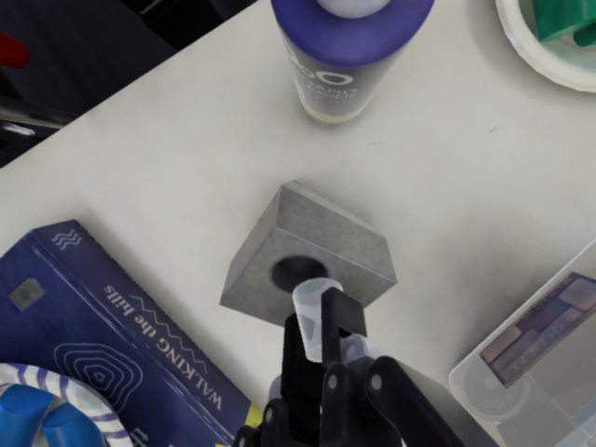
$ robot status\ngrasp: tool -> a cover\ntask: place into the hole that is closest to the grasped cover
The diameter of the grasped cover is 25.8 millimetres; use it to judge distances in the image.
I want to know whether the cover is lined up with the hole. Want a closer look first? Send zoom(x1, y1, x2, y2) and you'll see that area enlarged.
zoom(230, 220, 400, 390)
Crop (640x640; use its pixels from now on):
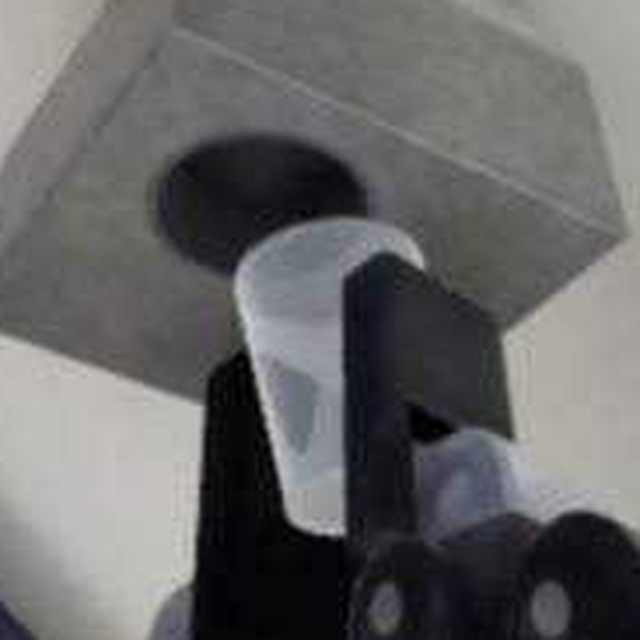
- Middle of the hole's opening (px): (261, 211)
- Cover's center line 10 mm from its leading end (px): (339, 339)
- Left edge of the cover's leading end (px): (234, 281)
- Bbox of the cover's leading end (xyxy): [234, 217, 422, 323]
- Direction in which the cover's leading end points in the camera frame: [-0.09, -0.70, 0.71]
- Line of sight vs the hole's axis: 49°
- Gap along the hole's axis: 3 mm
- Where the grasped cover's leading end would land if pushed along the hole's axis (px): (328, 254)
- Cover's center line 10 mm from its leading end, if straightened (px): (329, 335)
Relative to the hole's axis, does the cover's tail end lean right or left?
Right
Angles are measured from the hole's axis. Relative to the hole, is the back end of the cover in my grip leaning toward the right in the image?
Yes
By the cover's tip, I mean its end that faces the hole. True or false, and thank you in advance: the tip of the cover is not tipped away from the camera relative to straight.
True
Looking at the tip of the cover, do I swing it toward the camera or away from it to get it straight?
Away
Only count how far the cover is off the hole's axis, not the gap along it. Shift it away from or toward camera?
Toward
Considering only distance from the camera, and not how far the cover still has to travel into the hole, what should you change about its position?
Move it closer to the camera
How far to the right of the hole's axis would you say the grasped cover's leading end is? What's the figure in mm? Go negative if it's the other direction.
9
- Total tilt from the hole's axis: 9°
